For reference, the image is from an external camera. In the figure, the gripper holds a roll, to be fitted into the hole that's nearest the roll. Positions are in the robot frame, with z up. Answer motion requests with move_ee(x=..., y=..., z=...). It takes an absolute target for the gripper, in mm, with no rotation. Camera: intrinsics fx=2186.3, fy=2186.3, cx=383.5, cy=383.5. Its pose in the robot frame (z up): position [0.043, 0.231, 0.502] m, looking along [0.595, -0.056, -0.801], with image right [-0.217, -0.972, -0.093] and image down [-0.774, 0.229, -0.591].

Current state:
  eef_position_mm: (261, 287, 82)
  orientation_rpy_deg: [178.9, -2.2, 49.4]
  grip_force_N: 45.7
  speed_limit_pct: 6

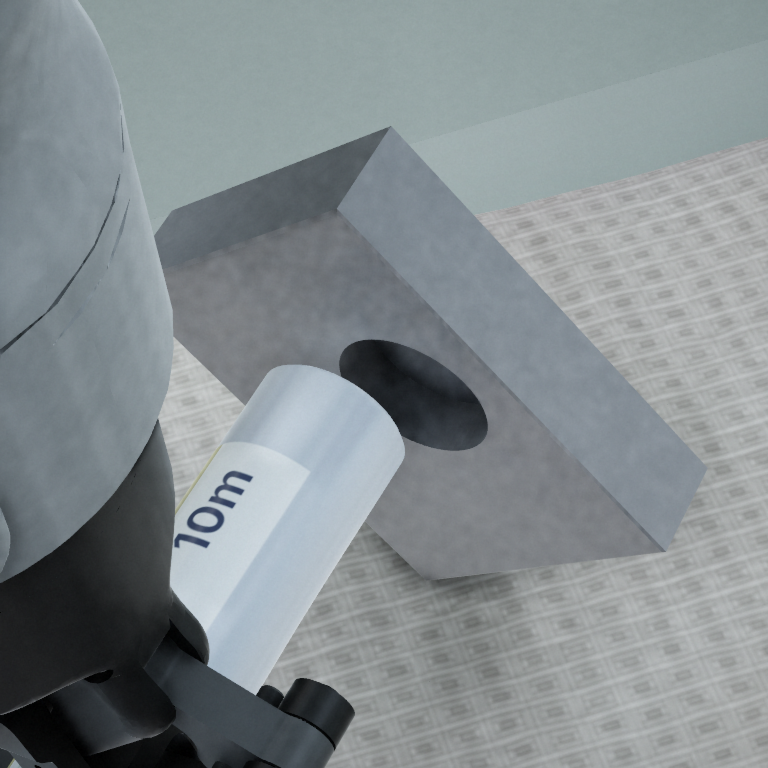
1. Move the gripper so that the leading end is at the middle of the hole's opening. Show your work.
Now at (261, 287, 82)
Move by (0, -18, 1)
x: 261 + 0 = 261
y: 287 - 18 = 269
z: 82 + 1 = 83
Answer: move_ee(x=261, y=269, z=83)

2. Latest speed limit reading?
6%
